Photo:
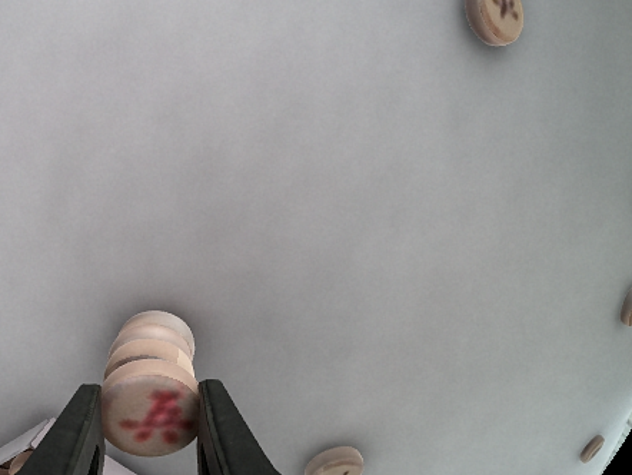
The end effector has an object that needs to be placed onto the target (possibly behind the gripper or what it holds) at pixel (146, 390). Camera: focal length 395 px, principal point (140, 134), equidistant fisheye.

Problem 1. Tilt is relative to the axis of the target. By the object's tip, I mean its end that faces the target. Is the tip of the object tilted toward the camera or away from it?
away

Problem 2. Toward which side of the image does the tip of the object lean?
Left

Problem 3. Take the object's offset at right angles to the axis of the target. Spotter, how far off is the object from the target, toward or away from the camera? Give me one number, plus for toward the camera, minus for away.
+6 mm

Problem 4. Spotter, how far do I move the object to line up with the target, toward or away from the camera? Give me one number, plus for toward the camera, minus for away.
-6 mm

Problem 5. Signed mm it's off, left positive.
-2 mm
